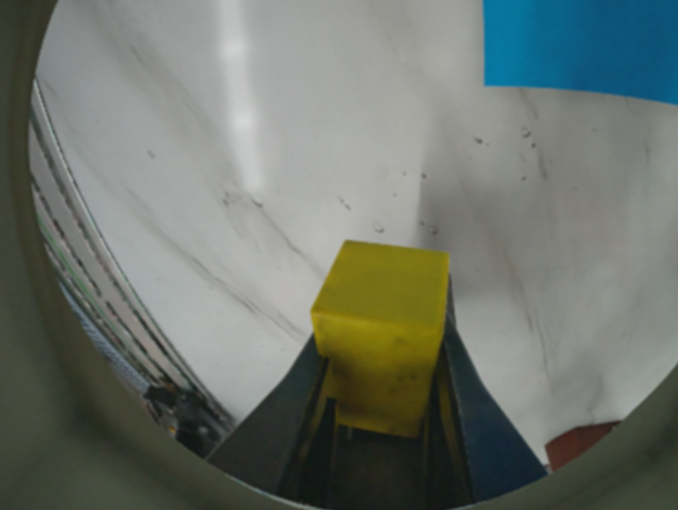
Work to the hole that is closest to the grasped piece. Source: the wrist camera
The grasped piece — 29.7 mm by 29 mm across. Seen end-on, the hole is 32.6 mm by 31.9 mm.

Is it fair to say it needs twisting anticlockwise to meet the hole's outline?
Yes
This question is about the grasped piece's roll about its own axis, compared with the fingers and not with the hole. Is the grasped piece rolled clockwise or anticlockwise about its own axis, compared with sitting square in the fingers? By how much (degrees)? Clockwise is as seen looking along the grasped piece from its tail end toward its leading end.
9° clockwise
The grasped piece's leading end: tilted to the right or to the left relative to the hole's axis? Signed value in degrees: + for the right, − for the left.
1
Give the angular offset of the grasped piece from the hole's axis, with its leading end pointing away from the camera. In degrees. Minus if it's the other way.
-7
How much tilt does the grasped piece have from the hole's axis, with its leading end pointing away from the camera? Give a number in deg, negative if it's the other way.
-7
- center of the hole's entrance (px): (393,403)
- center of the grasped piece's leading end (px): (382,397)
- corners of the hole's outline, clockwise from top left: (354,365), (434,367), (437,443), (347,440)
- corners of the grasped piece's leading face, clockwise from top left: (353,359), (427,371), (417,439), (332,423)
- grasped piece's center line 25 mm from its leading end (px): (384,358)
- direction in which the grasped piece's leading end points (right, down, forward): [0.02, 0.79, 0.61]
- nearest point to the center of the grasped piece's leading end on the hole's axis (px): (394,396)
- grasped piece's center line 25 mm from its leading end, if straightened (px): (384,366)
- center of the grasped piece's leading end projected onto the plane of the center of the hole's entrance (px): (382,403)
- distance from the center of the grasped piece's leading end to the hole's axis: 4.4 mm
